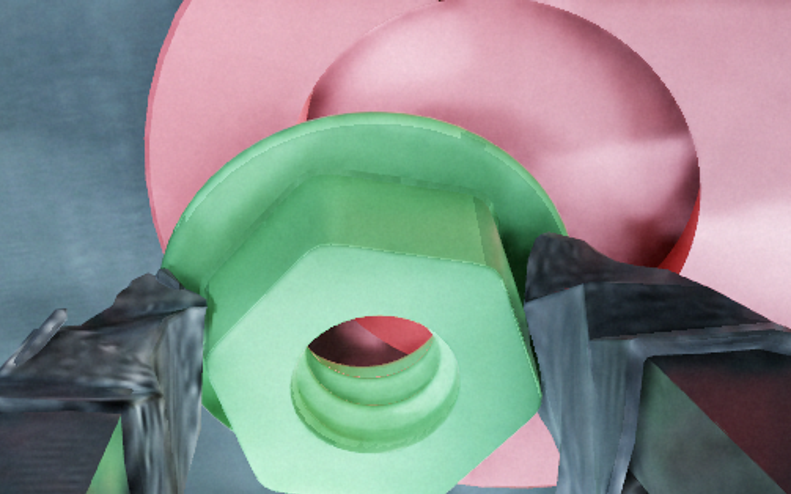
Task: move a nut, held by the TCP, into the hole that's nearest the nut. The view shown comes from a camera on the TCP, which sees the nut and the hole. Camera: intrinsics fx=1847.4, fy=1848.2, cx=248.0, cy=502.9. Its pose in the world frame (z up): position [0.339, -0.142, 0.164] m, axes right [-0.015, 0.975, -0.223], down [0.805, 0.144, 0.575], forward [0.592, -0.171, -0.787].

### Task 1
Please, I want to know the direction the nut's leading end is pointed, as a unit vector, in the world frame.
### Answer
[-0.06, -0.23, -0.97]
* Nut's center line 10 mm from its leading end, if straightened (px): (343, 354)
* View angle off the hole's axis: 26.9°
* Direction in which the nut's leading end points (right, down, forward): [-0.01, -0.64, 0.77]
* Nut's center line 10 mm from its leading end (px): (372, 362)
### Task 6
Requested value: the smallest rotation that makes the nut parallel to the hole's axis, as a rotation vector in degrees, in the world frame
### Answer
[14, -3, 0]
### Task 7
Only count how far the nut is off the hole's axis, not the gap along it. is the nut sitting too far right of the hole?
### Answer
no
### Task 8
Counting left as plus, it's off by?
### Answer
8 mm
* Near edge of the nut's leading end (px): (420, 109)
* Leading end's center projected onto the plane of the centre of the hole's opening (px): (390, 221)
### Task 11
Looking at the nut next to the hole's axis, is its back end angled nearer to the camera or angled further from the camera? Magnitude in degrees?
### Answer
0.6° further
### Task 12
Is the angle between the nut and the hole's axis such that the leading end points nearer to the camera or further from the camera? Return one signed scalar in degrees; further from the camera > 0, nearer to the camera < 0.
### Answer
-0.6
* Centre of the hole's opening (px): (488, 197)
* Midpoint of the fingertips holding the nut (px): (357, 290)
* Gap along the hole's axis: 13 mm
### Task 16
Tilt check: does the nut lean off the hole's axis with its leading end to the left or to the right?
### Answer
Left
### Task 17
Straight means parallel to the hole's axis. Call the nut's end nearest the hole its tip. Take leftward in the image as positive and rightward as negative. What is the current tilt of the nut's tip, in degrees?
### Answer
13.9°
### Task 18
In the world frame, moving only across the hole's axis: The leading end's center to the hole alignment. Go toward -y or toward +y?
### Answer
+y
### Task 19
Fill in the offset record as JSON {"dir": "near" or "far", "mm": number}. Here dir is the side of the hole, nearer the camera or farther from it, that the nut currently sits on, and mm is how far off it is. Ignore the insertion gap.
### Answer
{"dir": "far", "mm": 5}
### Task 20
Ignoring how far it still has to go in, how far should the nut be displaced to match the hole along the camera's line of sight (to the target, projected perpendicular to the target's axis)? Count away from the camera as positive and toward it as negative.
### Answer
-5 mm
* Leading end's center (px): (365, 293)
